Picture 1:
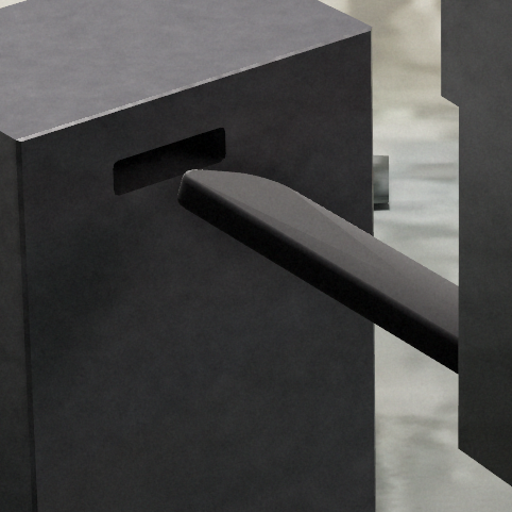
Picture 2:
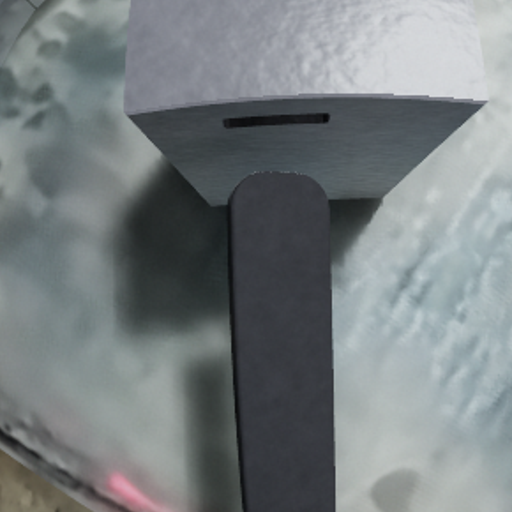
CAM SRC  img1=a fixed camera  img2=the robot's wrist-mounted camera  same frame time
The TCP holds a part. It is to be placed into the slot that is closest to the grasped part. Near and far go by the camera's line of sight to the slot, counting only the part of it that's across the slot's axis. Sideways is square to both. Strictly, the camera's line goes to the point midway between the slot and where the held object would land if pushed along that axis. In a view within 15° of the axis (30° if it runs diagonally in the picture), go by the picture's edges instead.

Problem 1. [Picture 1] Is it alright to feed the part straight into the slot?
No. Twist the part 19.6° counterclockwise, as seen from its back end. Then push it straight in.
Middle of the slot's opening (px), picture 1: (169, 161)
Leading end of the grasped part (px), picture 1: (213, 183)
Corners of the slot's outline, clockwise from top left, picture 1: (112, 162), (225, 125), (226, 160), (113, 197)
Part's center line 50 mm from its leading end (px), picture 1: (448, 324)
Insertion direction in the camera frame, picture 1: [-0.54, -0.34, 0.77]
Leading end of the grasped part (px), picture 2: (278, 173)
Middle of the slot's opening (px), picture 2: (276, 120)
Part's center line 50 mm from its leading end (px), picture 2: (287, 466)
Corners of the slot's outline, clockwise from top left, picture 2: (220, 119), (331, 113), (328, 123), (224, 128)
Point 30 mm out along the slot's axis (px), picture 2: (284, 294)
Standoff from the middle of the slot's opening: 9.7 mm
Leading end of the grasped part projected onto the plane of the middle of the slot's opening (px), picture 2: (276, 119)
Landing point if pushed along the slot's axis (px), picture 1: (169, 159)
